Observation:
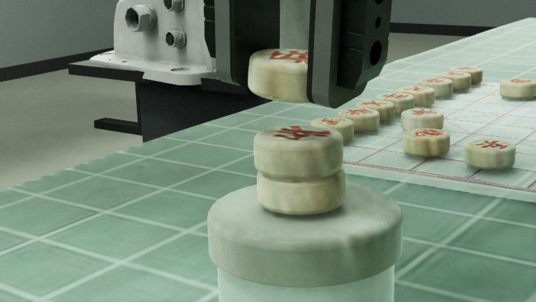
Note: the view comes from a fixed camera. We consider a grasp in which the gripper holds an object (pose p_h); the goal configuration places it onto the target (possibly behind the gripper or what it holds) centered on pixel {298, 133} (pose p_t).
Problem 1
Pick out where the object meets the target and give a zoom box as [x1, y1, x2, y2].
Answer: [200, 0, 380, 180]
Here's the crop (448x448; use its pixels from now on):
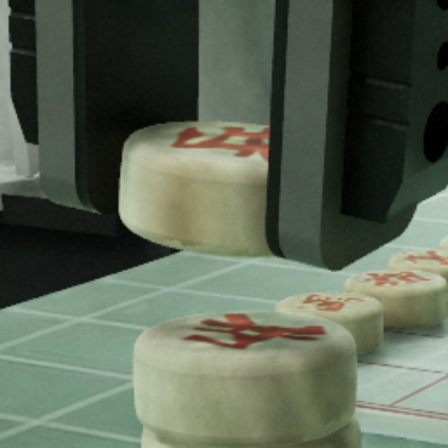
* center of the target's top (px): [244, 333]
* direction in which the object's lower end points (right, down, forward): [-0.07, 0.94, 0.32]
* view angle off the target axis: 76°
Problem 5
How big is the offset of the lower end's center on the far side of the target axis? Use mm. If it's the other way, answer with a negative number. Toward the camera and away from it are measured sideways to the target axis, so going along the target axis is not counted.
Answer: 2.7
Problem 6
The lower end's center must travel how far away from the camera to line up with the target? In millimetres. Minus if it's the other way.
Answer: -2.7
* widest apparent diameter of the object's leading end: 222 px
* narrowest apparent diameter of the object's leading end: 56 px
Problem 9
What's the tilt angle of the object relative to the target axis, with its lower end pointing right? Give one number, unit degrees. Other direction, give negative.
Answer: -6
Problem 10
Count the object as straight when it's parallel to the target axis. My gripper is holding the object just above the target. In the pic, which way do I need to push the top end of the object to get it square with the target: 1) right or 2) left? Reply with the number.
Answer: 2
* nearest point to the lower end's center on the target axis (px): [242, 234]
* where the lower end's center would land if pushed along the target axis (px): [231, 327]
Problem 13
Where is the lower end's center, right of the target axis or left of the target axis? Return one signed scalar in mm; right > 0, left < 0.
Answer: -1.4
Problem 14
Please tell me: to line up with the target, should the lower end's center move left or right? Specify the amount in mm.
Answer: 1.4 mm right
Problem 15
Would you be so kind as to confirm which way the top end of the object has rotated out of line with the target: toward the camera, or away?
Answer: Toward
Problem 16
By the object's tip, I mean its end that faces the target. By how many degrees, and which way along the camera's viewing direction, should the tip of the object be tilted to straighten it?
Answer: 4° toward the camera
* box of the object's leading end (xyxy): [118, 202, 339, 261]
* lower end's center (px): [229, 230]
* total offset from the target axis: 3.1 mm
